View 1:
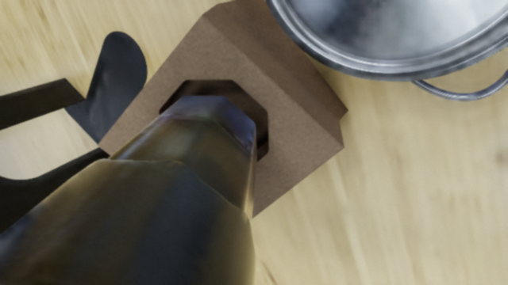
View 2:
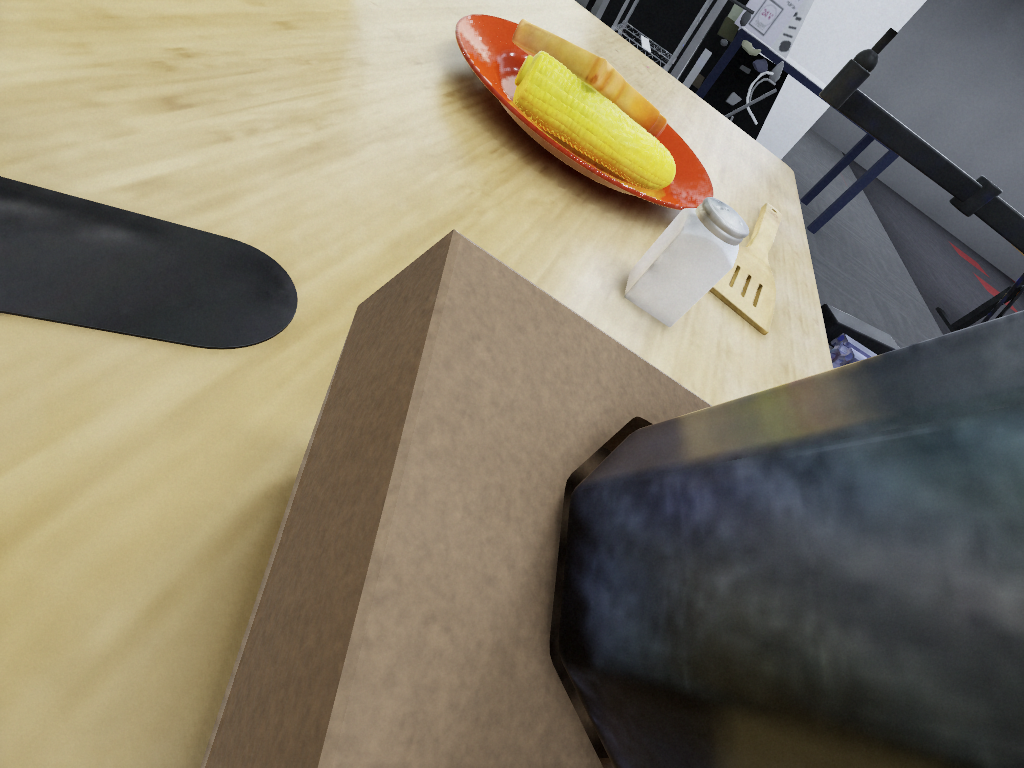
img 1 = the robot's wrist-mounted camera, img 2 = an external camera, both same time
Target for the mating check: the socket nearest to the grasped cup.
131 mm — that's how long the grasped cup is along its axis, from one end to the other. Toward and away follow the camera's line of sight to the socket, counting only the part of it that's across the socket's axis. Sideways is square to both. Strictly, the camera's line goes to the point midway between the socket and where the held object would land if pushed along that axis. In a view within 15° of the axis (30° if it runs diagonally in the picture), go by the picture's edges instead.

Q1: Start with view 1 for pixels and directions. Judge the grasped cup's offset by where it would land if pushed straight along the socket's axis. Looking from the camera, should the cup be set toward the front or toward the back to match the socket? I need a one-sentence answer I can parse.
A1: It should be set toward the front.

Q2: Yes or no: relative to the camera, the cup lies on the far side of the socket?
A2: Yes

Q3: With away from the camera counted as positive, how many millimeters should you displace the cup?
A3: -4.9 mm
